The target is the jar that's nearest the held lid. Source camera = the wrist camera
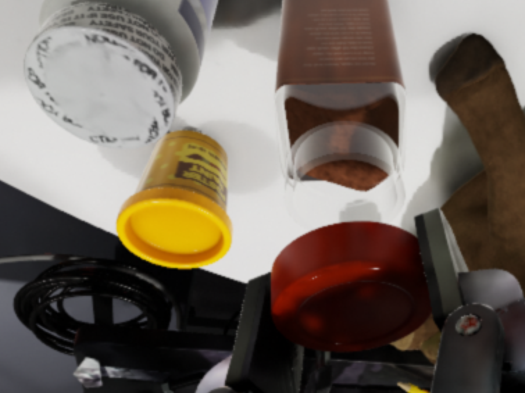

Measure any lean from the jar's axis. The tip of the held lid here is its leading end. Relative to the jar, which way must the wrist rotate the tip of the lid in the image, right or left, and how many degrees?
Right, 3 degrees

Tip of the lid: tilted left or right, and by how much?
Left by 3°
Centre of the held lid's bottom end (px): x=351, y=272
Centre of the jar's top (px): x=345, y=199
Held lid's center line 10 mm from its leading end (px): x=355, y=302
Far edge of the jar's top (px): x=348, y=239
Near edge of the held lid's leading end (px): x=348, y=220
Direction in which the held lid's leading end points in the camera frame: [-0.14, -0.79, 0.60]
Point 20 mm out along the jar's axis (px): x=348, y=249
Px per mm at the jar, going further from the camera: 2.2
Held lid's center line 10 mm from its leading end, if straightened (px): x=353, y=302
